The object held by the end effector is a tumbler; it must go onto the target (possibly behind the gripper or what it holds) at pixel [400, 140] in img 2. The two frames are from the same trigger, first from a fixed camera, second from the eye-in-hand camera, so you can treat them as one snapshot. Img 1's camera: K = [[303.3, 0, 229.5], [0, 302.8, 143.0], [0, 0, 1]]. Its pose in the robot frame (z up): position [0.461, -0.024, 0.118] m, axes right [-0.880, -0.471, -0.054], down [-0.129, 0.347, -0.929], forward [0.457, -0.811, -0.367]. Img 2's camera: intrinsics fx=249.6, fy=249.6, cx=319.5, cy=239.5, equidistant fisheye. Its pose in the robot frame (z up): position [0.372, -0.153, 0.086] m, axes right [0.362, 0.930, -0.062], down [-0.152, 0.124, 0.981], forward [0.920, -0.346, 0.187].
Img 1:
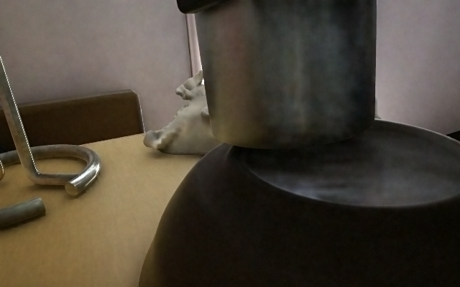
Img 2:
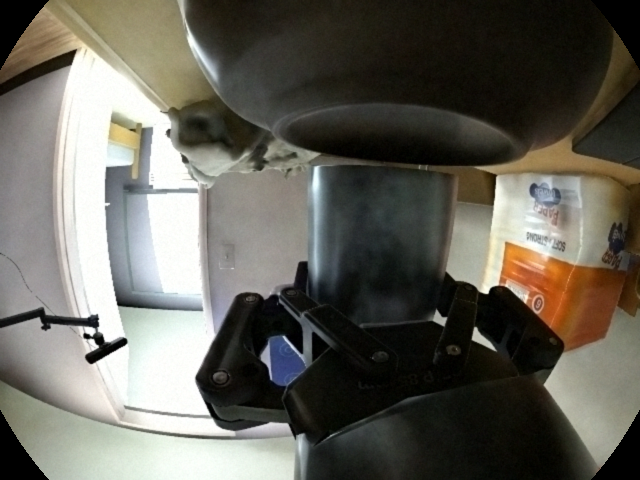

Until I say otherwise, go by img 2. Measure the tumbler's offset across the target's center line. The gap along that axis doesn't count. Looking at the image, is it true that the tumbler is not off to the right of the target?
Yes
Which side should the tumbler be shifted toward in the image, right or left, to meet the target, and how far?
Right, 7.2 mm
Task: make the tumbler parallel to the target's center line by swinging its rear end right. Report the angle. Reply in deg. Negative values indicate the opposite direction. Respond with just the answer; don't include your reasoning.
-1
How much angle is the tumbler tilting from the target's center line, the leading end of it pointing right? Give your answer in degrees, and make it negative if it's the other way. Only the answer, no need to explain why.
-1
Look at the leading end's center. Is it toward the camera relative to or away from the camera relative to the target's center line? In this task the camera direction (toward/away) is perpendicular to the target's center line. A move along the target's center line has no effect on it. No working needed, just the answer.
Away
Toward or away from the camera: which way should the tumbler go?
Toward the camera
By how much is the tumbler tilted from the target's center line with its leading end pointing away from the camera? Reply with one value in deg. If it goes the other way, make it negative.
-5
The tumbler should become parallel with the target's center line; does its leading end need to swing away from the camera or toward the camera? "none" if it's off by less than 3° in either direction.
Away
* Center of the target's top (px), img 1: [344, 153]
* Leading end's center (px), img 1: [288, 120]
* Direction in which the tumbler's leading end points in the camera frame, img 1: [0.13, 0.93, 0.33]
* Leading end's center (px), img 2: [383, 169]
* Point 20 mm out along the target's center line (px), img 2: [397, 187]
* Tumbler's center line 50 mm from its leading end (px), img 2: [377, 258]
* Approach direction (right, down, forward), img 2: [0.06, -0.98, -0.19]
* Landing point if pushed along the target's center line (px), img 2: [384, 152]
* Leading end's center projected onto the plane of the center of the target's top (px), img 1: [288, 137]
